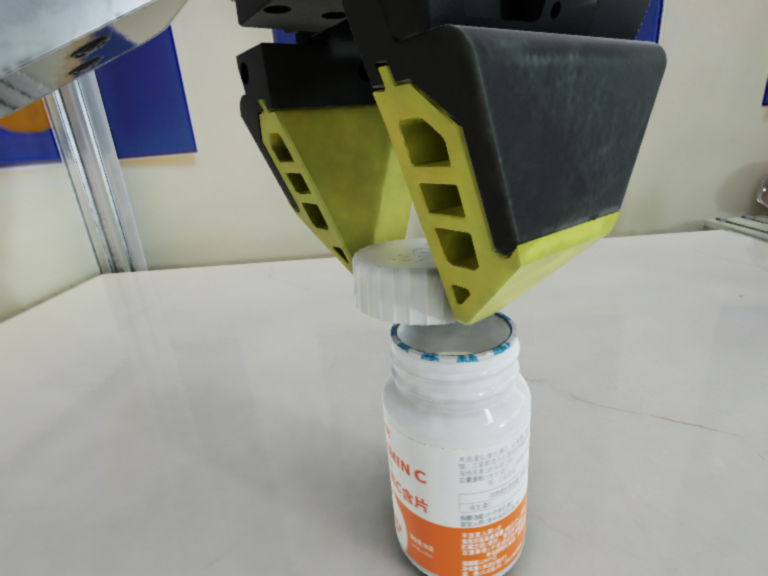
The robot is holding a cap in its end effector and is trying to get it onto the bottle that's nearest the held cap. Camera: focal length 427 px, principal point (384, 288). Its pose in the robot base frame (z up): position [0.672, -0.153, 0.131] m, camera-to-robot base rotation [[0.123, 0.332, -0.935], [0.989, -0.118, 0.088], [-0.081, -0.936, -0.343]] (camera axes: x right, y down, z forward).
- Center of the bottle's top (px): (452, 327)
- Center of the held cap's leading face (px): (422, 299)
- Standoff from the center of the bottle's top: 4.2 mm
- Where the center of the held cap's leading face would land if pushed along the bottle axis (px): (423, 311)

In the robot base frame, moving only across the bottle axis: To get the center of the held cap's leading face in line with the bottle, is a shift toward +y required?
Yes

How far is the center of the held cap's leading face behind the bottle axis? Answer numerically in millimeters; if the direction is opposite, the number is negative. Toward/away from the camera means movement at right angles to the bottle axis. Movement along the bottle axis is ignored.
11.4

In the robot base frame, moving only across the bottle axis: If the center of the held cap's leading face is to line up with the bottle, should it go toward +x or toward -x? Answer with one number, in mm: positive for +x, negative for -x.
13.0

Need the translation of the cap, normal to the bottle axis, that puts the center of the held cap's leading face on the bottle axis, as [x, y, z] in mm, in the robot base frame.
[13.0, 5.6, 0.0]

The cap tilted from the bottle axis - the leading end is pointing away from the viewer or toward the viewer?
Toward

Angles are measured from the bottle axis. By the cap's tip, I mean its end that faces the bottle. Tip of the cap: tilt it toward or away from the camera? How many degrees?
Away, 3°

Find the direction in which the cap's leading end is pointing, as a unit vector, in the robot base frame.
[0.04, -0.05, -1.00]

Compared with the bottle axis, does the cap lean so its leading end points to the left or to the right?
Left

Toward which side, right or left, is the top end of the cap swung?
right
